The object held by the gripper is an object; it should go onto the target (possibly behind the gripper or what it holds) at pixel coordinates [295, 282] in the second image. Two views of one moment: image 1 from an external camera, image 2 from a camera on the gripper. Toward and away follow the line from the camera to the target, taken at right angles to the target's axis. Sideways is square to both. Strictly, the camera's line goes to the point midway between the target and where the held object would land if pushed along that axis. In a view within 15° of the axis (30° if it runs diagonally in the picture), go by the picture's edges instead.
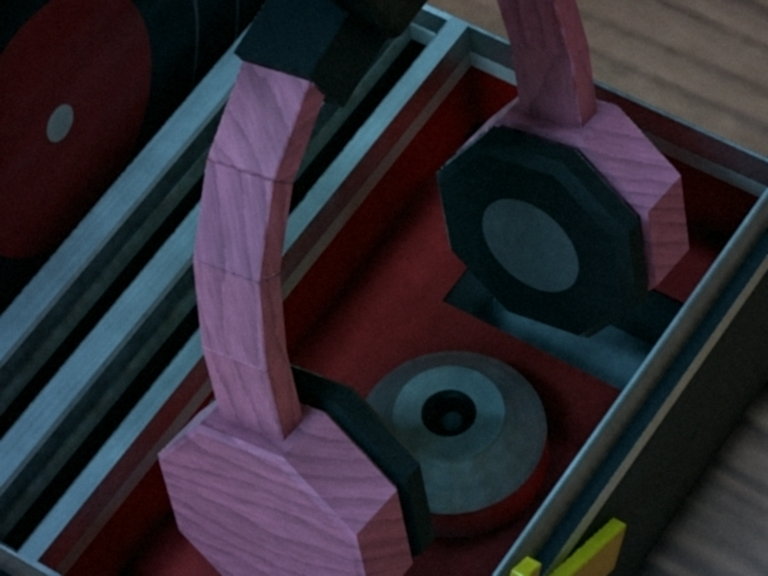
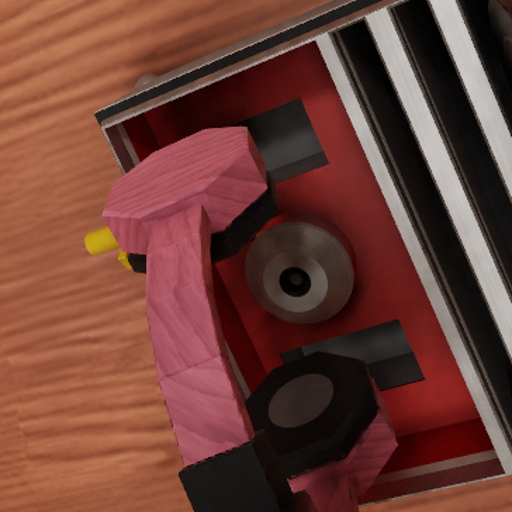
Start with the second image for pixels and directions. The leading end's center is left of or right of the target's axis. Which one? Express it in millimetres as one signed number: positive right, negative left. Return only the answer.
-12.4
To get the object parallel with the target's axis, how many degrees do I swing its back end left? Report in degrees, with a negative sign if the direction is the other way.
15
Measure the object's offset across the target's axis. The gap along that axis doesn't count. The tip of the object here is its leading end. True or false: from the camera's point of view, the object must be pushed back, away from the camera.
True
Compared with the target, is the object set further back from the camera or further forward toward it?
Further forward
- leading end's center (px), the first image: x=452, y=432
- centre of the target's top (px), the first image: x=448, y=413
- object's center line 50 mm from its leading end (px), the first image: x=413, y=231
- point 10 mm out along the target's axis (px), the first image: x=445, y=385
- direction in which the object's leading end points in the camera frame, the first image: [0.16, 0.75, 0.64]
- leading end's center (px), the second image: x=254, y=280
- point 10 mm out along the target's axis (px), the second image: x=289, y=295
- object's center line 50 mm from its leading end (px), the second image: x=260, y=378
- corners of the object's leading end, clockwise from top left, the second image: x=148, y=153, x=210, y=125, x=349, y=394, x=292, y=417
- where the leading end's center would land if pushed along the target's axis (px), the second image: x=262, y=264
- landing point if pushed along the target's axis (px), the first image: x=456, y=466
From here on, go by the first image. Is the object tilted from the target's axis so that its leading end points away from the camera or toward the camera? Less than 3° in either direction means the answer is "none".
toward
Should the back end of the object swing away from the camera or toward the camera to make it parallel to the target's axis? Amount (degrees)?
toward, 15°
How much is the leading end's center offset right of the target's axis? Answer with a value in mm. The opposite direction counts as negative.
0.2
